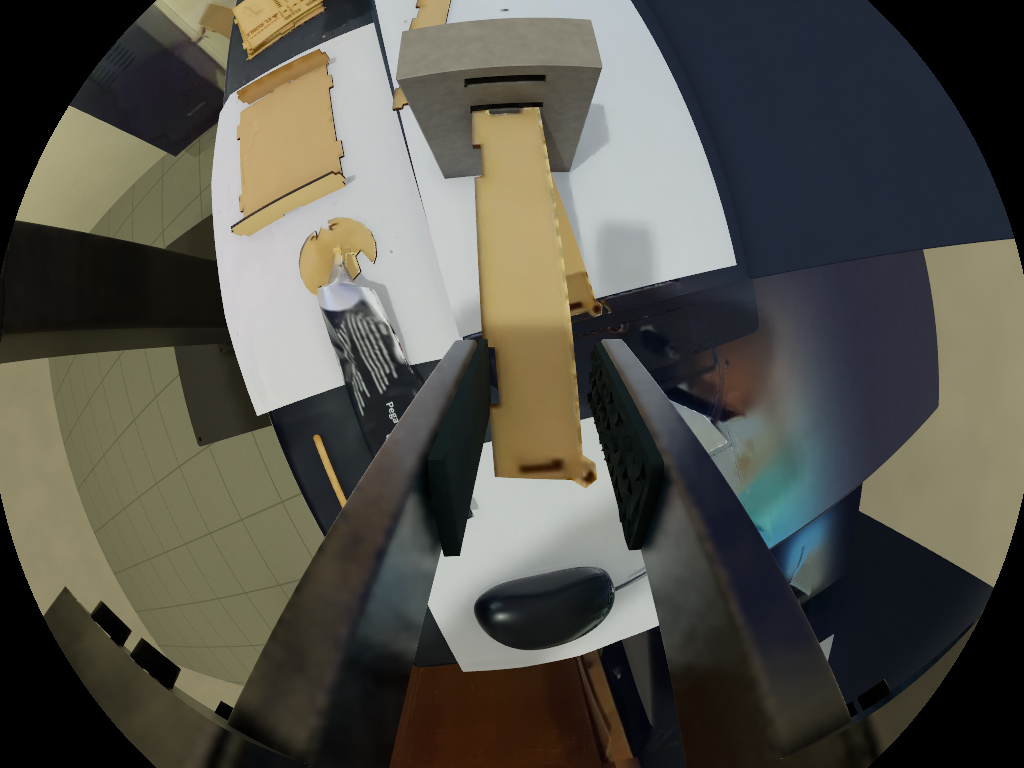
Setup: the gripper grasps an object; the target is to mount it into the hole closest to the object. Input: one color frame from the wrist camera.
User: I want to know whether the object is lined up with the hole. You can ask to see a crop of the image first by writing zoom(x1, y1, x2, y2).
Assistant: zoom(340, 30, 680, 370)
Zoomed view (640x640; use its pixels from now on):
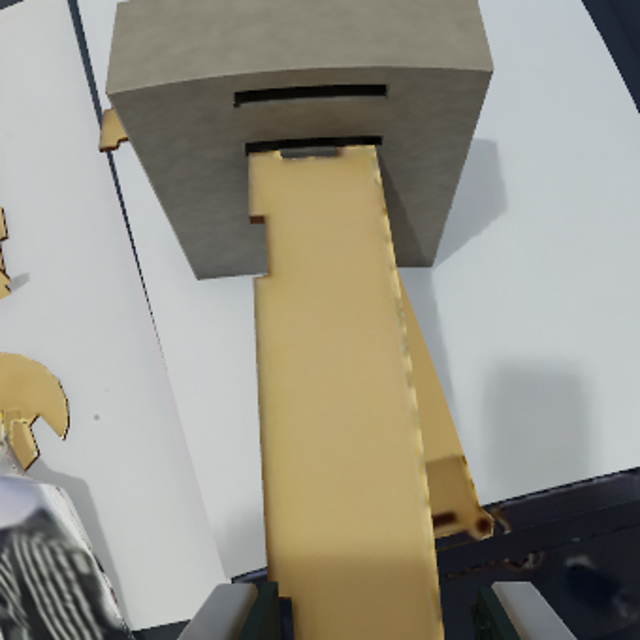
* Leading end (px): x=312, y=151
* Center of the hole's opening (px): x=313, y=144
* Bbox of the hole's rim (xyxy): [242, 135, 383, 156]
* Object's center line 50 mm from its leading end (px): x=329, y=347
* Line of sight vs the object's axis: 41 degrees
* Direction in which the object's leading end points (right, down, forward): [-0.07, -0.99, 0.09]
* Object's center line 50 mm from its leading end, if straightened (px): x=324, y=372
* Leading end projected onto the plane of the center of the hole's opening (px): x=311, y=145

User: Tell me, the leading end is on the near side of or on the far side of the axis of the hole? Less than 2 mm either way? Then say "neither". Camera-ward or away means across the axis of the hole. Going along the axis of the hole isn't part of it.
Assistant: neither

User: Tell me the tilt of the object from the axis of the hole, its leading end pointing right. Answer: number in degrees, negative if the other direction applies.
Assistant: -1

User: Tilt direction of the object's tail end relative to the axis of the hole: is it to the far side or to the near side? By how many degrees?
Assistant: Near side, 12 degrees
